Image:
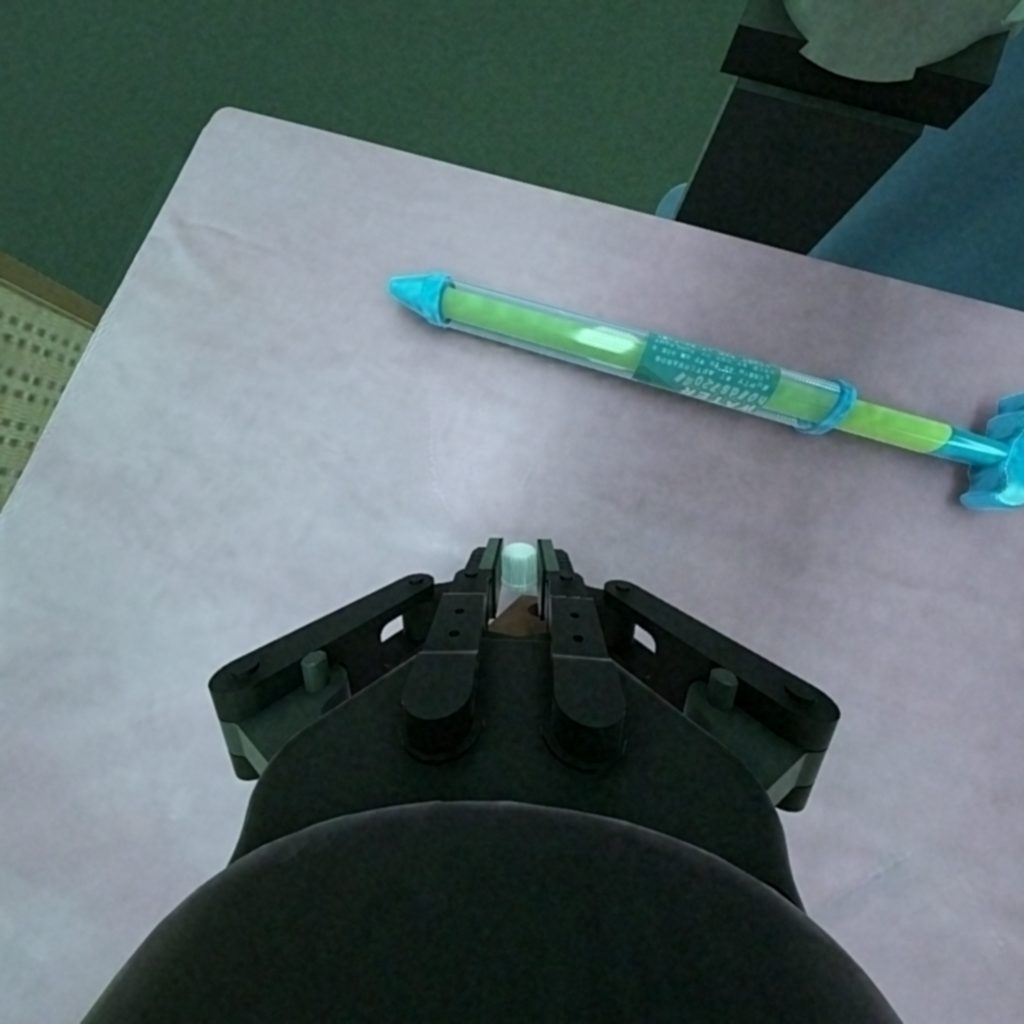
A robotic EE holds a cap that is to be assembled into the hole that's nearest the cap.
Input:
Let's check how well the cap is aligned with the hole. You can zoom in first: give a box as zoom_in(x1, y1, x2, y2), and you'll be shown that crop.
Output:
zoom_in(450, 510, 590, 650)
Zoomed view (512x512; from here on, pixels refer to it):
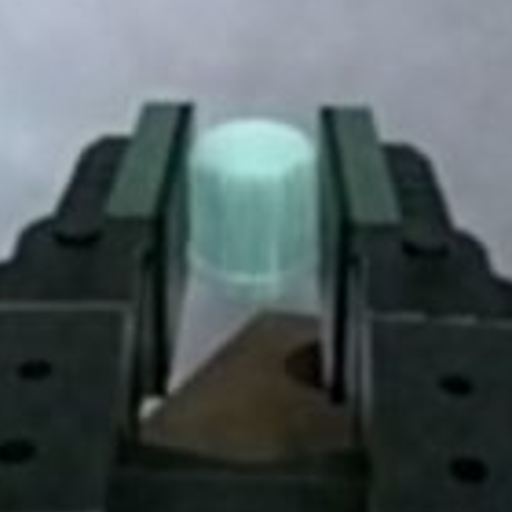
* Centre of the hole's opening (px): (352, 363)
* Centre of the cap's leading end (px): (254, 259)
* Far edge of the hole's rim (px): (348, 335)
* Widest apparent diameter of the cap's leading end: 135 px
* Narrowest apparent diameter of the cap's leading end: 77 px
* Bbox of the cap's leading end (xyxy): [187, 223, 322, 300]
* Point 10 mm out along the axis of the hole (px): (349, 291)
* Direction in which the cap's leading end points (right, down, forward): [0.03, 0.93, 0.36]
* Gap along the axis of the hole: 15.8 mm
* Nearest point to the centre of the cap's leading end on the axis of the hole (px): (347, 248)
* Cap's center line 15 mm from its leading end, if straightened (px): (249, 146)
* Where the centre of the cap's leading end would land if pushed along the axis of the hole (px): (260, 375)
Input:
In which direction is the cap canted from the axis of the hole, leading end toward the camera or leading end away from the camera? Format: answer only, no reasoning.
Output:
Away
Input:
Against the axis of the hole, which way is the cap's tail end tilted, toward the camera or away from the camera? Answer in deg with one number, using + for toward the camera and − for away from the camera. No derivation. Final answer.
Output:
15
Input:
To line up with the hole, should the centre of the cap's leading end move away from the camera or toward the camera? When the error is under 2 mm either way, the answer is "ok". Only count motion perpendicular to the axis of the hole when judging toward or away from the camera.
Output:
Away
